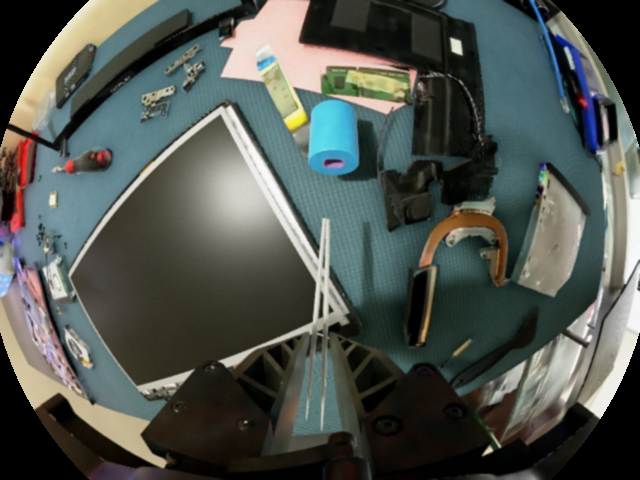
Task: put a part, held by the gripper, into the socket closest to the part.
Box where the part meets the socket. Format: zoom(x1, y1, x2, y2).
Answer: zoom(250, 110, 400, 260)
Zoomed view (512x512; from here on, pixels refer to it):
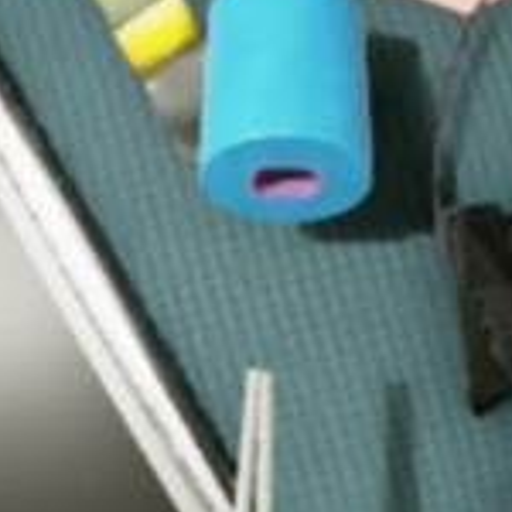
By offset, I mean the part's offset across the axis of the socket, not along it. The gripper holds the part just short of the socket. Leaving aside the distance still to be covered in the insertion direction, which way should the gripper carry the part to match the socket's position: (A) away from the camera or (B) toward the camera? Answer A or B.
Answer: A
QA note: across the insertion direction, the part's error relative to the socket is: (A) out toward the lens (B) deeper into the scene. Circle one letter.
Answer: A
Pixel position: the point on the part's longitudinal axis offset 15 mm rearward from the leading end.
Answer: (255, 475)
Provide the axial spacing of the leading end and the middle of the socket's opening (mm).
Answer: 33.8 mm
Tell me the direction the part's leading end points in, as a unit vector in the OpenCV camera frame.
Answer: [0.05, -1.00, 0.08]
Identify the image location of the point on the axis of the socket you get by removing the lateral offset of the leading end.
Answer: (284, 378)
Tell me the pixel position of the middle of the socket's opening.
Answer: (285, 182)
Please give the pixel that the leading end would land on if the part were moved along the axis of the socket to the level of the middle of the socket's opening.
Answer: (264, 171)
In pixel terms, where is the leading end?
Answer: (260, 371)
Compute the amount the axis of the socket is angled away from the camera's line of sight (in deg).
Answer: 59.0°
